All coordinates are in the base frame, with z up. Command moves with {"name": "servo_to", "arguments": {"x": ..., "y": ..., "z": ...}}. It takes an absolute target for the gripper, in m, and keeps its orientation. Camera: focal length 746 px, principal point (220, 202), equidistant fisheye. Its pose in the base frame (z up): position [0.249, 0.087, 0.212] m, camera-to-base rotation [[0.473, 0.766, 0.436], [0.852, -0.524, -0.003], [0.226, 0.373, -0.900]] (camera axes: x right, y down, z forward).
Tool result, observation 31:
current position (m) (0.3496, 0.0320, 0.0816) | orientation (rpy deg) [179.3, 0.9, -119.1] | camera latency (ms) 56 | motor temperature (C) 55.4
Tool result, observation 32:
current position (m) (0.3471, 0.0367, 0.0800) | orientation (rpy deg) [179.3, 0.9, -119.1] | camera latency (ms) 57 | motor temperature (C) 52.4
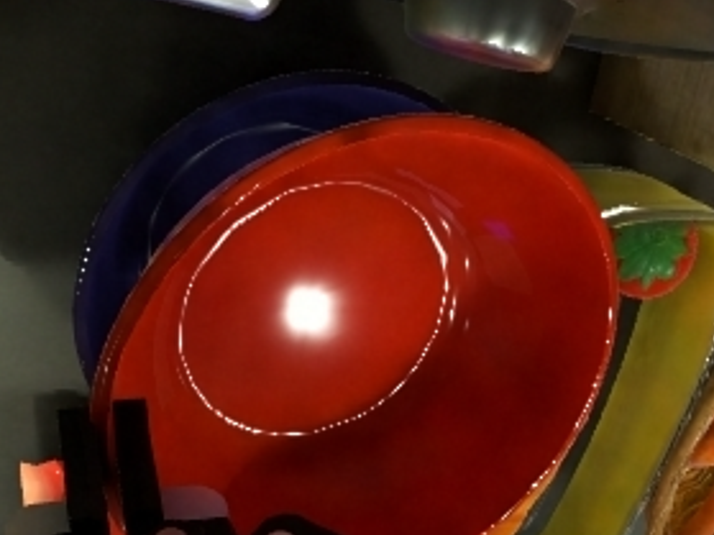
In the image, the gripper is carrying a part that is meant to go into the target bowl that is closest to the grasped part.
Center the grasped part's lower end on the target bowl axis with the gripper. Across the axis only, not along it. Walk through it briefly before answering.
Now at (0.3471, 0.0367, 0.0800)
Move by (0.0005, 0.0001, 0.0000)
x: 0.3471 + 0.0005 = 0.3476
y: 0.0367 + 0.0001 = 0.0368
z: 0.0800 + 0.0000 = 0.0800
=> {"name": "servo_to", "arguments": {"x": 0.3476, "y": 0.0368, "z": 0.0800}}

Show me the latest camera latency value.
57 ms
